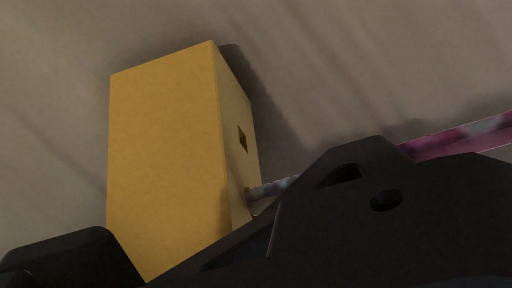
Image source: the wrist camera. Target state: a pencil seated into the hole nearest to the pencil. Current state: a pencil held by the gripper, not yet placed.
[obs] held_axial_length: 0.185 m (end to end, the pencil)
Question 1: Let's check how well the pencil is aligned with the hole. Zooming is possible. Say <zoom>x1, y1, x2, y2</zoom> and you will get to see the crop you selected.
<zoom>190, 160, 290, 260</zoom>
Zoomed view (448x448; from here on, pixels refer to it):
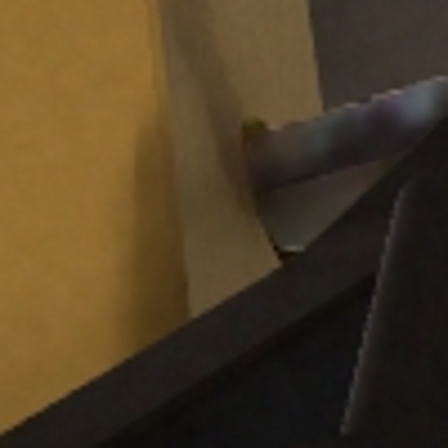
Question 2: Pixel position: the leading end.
(269, 193)
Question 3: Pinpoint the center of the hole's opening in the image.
(272, 191)
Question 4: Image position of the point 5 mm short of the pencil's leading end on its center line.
(348, 169)
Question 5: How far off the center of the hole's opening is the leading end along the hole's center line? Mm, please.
1.0 mm
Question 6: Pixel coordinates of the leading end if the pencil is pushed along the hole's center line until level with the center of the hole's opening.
(252, 197)
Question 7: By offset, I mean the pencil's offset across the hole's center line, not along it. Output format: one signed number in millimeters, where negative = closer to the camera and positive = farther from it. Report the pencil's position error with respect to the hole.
-4.7
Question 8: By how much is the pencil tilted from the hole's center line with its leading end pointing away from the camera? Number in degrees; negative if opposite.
6.5
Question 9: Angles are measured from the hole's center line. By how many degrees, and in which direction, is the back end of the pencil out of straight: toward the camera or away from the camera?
6.5°, toward the camera
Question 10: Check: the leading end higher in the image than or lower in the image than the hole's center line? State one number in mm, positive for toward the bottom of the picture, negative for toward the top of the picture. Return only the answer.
0.0
